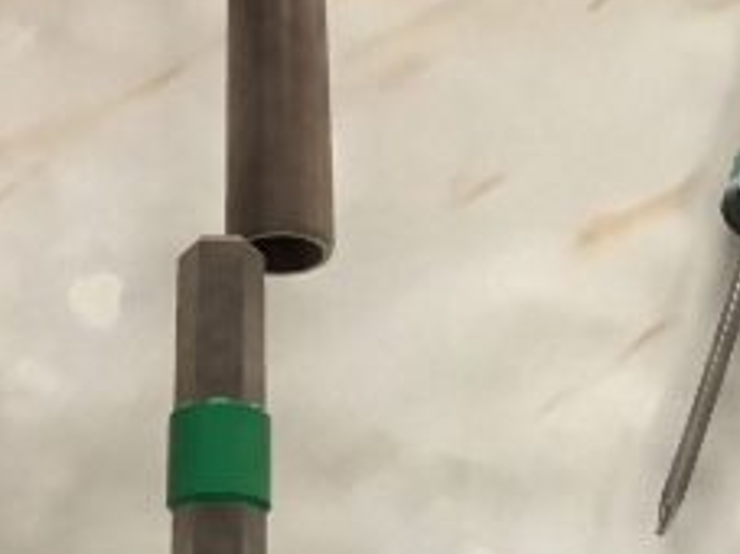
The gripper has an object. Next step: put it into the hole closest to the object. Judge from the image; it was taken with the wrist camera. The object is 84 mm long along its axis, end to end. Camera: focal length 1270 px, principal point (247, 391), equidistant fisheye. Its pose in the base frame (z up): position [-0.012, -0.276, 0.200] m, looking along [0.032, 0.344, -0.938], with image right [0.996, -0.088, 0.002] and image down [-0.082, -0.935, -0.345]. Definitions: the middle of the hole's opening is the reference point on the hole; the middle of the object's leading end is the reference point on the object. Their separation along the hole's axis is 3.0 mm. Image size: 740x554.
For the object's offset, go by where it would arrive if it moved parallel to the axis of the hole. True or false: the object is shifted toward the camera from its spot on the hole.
True
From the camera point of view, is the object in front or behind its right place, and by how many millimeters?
In front, 7.2 mm
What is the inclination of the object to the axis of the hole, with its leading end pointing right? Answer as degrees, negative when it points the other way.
0
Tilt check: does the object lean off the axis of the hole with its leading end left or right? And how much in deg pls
0°
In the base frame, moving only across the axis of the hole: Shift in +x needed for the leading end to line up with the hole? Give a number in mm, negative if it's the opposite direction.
+6.4
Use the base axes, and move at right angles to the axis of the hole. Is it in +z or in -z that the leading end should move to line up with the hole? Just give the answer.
-z
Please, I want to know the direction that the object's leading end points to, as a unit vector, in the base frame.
[0.09, 1.00, -0.02]
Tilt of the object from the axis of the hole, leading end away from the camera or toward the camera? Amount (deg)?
2° away
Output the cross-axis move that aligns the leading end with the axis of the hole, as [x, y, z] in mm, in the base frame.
[6.4, -0.4, -7.2]
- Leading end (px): (221, 251)
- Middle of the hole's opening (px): (280, 254)
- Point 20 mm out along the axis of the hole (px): (282, 425)
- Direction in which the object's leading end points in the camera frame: [0.00, -0.93, 0.37]
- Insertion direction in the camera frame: [0.00, -0.94, 0.33]
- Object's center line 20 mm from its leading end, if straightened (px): (220, 432)
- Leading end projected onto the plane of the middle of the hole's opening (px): (221, 226)
